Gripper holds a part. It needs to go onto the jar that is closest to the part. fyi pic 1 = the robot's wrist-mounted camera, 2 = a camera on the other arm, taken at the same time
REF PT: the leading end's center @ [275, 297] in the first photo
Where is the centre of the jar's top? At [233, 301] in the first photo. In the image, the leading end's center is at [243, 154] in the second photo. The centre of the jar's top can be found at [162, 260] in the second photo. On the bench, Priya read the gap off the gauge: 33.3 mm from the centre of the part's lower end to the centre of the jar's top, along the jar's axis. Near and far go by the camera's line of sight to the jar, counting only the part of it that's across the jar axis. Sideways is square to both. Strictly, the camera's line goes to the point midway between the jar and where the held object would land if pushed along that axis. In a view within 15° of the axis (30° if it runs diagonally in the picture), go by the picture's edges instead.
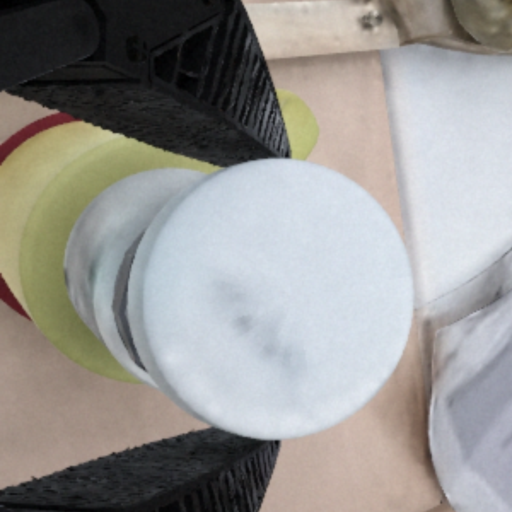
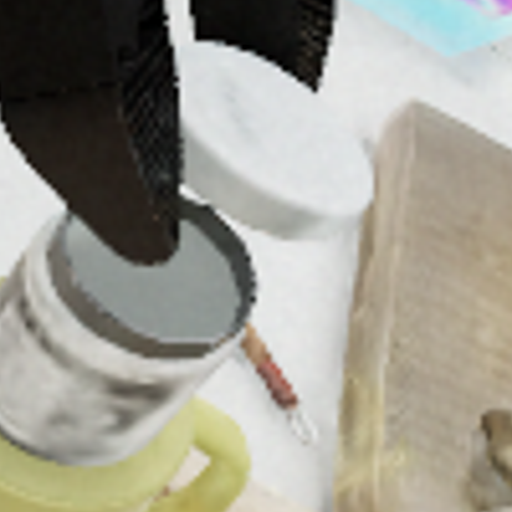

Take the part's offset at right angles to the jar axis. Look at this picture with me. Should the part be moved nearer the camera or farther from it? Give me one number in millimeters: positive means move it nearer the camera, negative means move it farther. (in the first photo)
-7.1 mm
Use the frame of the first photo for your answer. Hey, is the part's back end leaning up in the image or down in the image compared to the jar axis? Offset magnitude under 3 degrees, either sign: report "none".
up
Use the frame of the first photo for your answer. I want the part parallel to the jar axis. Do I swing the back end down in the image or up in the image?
down
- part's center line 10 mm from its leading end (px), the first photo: [294, 298]
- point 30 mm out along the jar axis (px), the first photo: [280, 331]
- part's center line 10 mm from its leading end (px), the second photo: [271, 126]
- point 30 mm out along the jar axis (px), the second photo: [226, 186]
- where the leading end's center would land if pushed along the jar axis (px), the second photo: [171, 236]
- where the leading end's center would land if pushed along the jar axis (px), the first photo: [223, 269]
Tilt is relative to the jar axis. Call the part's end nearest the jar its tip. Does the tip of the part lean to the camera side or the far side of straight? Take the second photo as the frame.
It leans to the camera side, by 12°.
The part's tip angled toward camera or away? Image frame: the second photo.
toward
